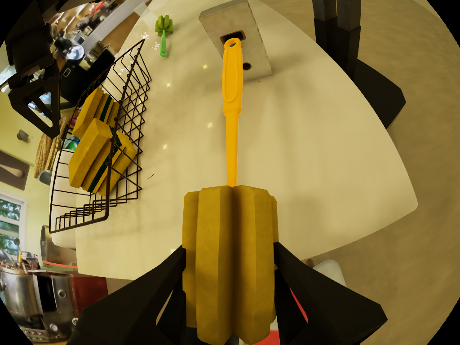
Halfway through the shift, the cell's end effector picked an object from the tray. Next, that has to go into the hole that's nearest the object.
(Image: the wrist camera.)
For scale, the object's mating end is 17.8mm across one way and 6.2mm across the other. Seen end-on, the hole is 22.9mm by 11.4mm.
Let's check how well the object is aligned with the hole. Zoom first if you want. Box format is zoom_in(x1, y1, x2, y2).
zoom_in(200, 0, 300, 100)
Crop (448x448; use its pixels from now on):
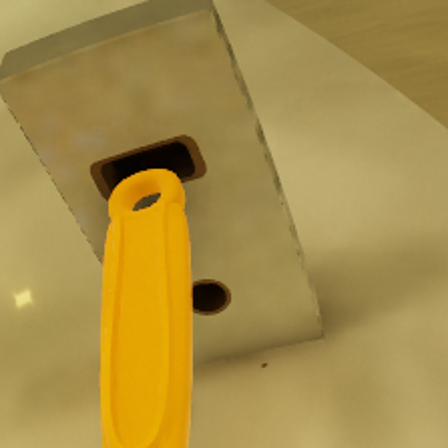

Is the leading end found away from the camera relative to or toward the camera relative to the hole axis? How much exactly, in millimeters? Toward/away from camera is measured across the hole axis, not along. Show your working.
Leading end at (146,178), hole at (147,169)
Gap along the axis ≈ 8.8 mm
Pushed straight in, it lands at (147,162)
Its miss has a component of 6.5 px toward the camera
Scale that way ≈ 3.2 px/mm
Offset = 6.5 / 3.2 = 2.0 mm
Answer: Toward, 2.0 mm

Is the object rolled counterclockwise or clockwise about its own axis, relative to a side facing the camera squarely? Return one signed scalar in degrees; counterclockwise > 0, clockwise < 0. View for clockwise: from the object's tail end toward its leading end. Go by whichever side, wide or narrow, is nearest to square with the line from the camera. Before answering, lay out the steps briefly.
Across its leading end, its midline runs from (127,184) to (165,172)
Square to the camera, that would run from (126,178) to (167,178)
So it's rolled about 22° counterclockwise
Answer: 22

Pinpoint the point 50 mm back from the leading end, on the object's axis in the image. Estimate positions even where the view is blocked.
(145,295)

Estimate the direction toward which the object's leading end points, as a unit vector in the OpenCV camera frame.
[0.01, -0.95, 0.31]
